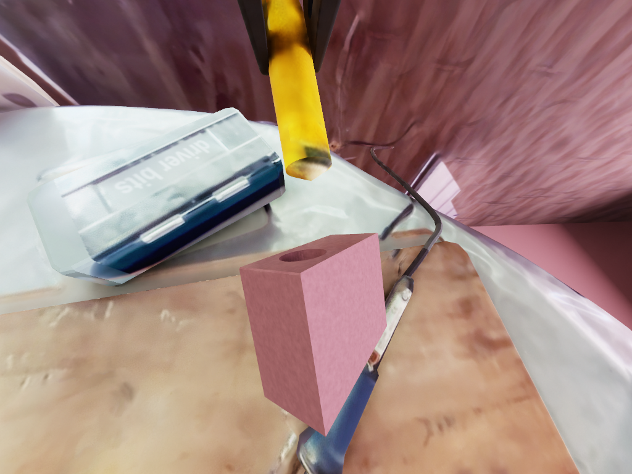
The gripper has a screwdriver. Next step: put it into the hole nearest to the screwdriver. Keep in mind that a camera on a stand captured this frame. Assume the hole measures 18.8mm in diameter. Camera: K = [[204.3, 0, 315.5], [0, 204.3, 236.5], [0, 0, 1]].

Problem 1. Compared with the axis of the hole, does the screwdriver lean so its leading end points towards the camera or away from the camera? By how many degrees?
towards, 13°
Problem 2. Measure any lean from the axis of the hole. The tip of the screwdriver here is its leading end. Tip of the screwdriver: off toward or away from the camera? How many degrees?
Toward, 13°
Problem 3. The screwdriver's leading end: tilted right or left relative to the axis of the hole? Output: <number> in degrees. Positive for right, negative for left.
+2
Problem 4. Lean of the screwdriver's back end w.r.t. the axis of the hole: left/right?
left
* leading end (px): (311, 181)
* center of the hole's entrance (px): (303, 254)
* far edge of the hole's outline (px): (303, 249)
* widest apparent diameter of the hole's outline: 48 px
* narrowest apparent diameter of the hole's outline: 10 px
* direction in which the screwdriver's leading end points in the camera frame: [0.17, 0.98, -0.08]
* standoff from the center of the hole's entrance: 27.6 mm
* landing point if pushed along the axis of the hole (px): (321, 251)
